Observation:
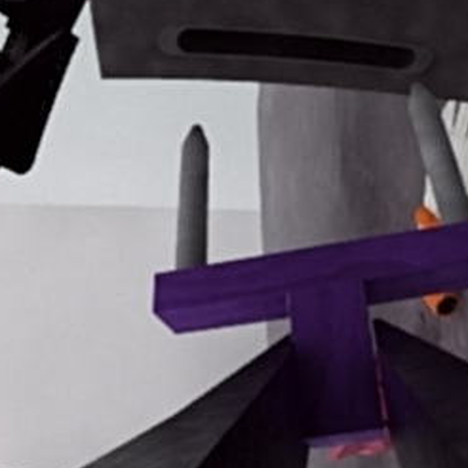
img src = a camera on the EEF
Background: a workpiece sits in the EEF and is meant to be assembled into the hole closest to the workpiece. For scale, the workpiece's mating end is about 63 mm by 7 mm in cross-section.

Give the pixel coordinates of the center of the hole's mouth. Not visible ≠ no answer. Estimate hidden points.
(300, 47)
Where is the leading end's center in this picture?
(305, 104)
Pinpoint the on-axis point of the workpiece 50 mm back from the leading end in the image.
(327, 286)
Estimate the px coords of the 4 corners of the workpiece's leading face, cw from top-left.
(187, 123), (423, 79), (423, 90), (192, 132)
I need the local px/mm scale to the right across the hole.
3.8
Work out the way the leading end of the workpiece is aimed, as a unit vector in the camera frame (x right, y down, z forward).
[-0.10, -0.87, 0.48]
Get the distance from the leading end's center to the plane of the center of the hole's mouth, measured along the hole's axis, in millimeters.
19.2 mm
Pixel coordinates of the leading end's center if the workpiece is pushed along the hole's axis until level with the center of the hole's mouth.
(299, 49)
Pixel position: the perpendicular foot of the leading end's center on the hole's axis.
(305, 102)
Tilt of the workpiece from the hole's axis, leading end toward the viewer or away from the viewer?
Away
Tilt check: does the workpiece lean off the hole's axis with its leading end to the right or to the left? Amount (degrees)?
Left, 1 degree
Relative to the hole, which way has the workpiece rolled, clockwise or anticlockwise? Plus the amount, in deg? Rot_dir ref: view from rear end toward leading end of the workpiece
Anticlockwise, 21 degrees
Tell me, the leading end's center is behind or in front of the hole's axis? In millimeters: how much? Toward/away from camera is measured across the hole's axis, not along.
Behind, 0.7 mm
